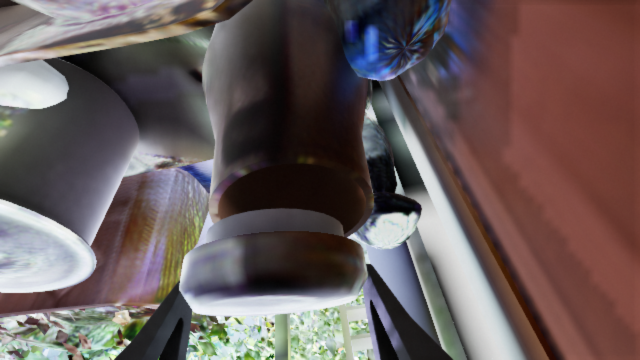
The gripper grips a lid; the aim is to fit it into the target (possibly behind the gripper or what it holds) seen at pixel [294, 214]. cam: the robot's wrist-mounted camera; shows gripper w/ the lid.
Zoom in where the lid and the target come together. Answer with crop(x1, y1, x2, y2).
crop(130, 60, 400, 330)
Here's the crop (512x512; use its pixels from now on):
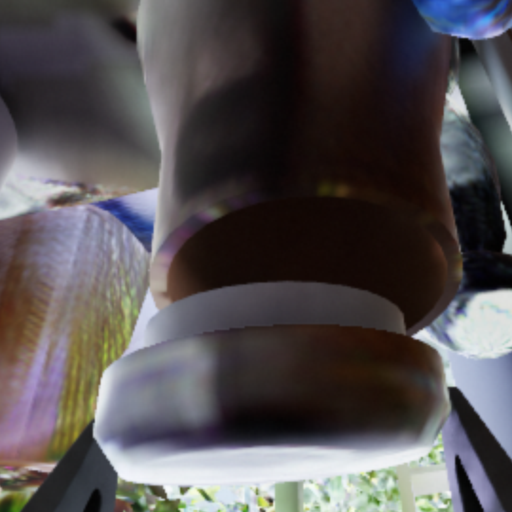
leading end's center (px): (279, 334)
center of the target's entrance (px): (311, 292)
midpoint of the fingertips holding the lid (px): (281, 415)
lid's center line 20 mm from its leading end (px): (280, 413)
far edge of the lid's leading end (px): (282, 369)
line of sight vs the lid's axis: 71°
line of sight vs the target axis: 56°
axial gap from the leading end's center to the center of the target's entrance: 7.0 mm
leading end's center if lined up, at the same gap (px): (312, 315)
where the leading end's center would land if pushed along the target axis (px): (279, 311)
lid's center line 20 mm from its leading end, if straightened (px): (279, 408)
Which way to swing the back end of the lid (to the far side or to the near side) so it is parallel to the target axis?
near side
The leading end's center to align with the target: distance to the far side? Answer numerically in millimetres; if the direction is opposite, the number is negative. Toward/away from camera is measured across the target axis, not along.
-8.4
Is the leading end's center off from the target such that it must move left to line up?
no
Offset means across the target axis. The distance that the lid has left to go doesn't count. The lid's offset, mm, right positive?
-8.6 mm
